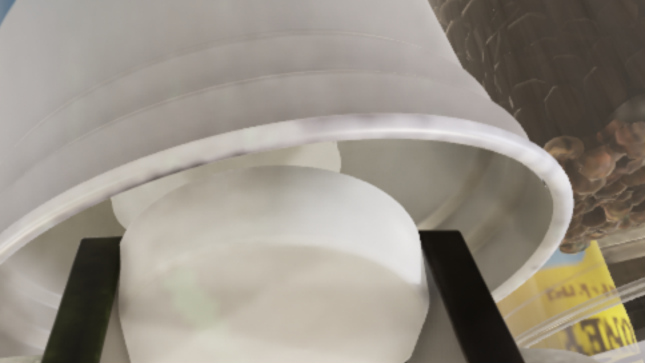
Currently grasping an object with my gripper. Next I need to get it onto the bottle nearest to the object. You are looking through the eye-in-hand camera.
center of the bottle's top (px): [227, 191]
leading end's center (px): [267, 268]
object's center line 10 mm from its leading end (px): [270, 322]
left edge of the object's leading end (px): [121, 285]
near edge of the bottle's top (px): [210, 125]
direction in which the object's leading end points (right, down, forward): [-0.02, -0.83, 0.56]
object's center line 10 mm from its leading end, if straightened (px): [281, 327]
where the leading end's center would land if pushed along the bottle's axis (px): [242, 162]
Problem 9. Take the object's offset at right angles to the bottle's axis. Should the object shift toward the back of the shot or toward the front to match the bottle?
Toward the back
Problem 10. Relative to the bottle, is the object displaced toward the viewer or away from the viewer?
Toward the viewer
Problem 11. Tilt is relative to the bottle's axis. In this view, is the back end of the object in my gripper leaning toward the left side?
Yes
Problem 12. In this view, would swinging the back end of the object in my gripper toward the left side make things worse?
Yes
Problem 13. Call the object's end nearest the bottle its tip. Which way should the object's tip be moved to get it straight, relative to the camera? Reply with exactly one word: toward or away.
toward
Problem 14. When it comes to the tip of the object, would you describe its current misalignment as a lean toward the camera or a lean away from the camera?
Away
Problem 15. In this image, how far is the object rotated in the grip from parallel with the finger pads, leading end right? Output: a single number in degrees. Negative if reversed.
-1
